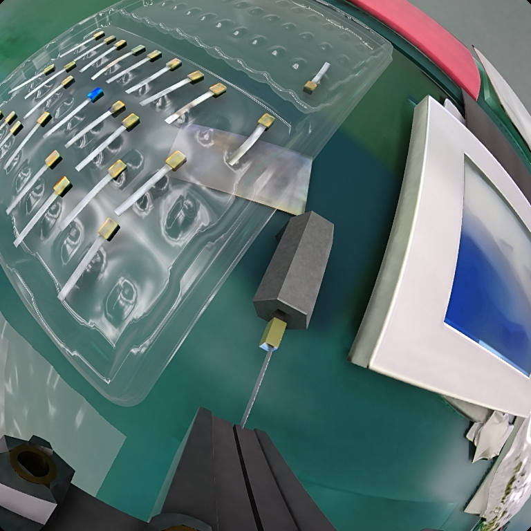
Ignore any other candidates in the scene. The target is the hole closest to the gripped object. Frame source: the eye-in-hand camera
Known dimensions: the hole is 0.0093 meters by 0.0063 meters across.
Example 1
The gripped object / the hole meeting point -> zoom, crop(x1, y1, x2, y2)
crop(220, 290, 350, 420)
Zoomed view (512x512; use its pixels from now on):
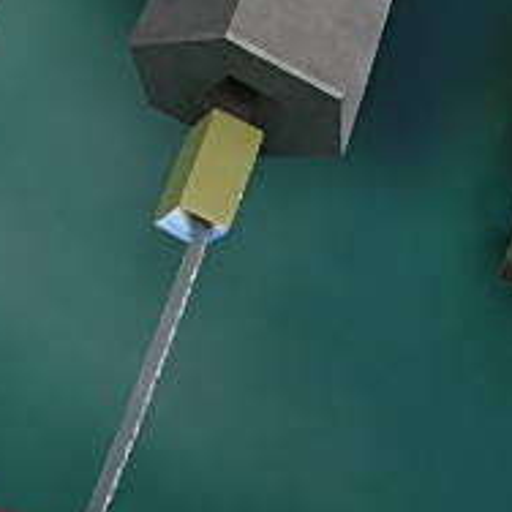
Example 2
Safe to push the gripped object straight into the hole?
No. Swing the gripped object's back end 2 degrees to the far side, pivoting on its leading end. Move the gripped object 3 mm to the near side. Then guide it straight in.
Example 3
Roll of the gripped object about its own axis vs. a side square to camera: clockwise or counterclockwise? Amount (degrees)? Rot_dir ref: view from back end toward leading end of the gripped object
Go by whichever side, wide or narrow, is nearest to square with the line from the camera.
14 degrees clockwise
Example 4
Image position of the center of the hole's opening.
(237, 103)
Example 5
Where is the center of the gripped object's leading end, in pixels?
(226, 130)
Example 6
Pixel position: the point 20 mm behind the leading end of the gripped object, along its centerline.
(157, 307)
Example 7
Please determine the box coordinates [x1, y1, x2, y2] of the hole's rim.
[193, 74, 284, 129]
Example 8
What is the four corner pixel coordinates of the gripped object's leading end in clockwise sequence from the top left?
(188, 131), (217, 104), (266, 129), (234, 154)
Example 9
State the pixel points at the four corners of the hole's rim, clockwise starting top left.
(193, 102), (228, 74), (284, 104), (245, 129)
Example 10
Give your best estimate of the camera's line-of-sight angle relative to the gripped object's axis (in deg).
64
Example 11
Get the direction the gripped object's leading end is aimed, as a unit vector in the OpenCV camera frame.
[0.34, -0.73, 0.60]
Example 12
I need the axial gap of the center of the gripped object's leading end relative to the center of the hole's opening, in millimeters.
2
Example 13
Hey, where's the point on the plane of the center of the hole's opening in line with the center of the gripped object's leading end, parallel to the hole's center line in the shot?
(233, 113)
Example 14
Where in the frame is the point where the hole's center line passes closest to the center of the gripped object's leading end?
(230, 121)
